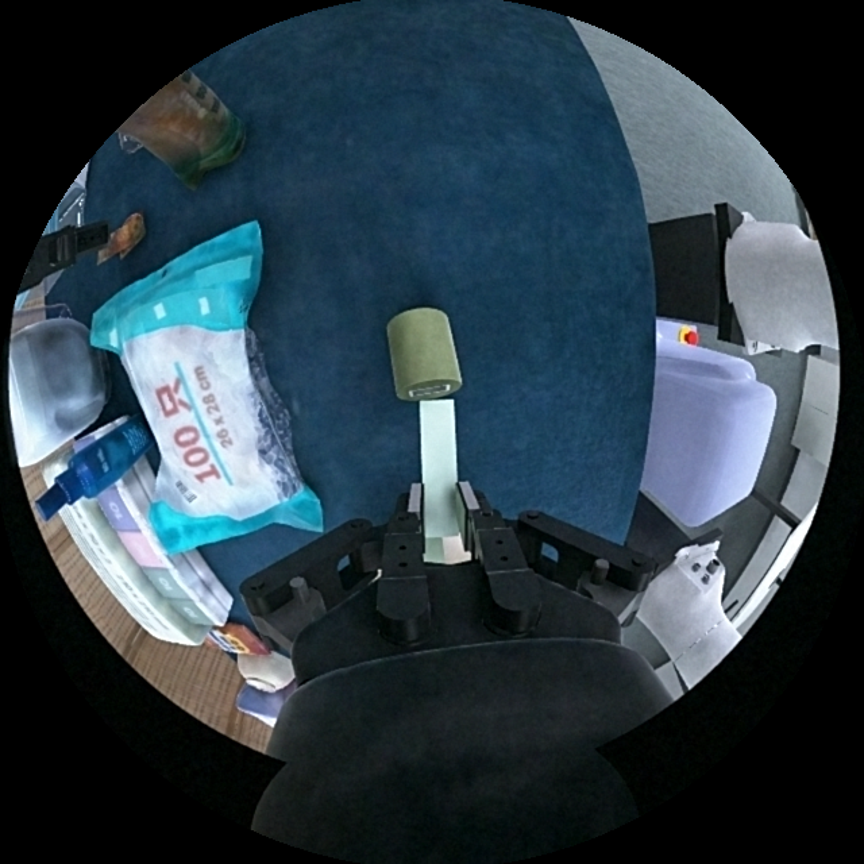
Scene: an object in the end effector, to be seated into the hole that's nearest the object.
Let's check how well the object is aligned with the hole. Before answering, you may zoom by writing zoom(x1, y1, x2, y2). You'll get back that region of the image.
zoom(360, 370, 530, 540)
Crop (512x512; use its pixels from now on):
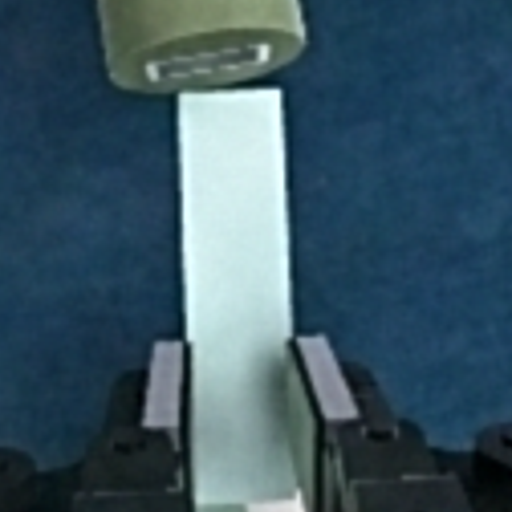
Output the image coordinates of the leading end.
(228, 96)
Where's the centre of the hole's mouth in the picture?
(208, 62)
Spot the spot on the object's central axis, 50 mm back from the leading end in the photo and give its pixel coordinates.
(239, 361)
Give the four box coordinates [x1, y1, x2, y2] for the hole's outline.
[155, 46, 260, 78]
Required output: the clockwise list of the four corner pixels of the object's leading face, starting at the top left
(179, 93), (279, 90), (275, 100), (179, 103)
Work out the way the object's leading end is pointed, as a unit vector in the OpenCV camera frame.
[-0.04, -0.99, 0.14]
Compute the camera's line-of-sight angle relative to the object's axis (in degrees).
76°
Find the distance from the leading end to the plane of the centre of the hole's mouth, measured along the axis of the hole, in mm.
8.6 mm
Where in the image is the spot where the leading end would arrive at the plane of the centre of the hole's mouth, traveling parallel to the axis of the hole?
(220, 54)
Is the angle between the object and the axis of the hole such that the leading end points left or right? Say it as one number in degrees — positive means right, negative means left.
8
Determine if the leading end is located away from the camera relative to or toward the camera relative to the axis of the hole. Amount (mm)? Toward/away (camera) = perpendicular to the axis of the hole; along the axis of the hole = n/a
Unclear from this view: somewhere between 6.0 mm toward and 6.0 mm away. I'd look again from closer, or from another side.
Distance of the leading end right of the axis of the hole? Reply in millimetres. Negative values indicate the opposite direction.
2.7
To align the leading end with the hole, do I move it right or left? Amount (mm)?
Left, 2.7 mm
